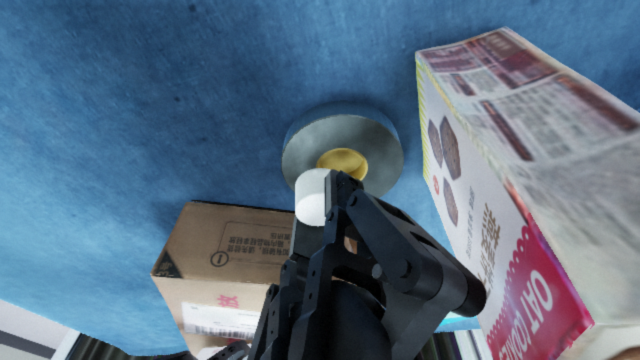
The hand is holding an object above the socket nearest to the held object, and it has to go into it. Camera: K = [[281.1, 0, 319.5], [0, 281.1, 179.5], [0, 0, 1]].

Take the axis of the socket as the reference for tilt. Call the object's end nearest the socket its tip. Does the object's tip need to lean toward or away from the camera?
It needs to lean away from the camera.

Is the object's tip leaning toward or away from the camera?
It's leaning toward the camera.

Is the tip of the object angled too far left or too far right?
Too far left

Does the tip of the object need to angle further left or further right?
Further right

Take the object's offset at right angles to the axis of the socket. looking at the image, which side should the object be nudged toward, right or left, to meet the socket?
right

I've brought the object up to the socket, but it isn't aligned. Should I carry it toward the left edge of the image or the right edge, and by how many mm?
The right edge, 16.6 mm

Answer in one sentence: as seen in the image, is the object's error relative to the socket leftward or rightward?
Its error is leftward.
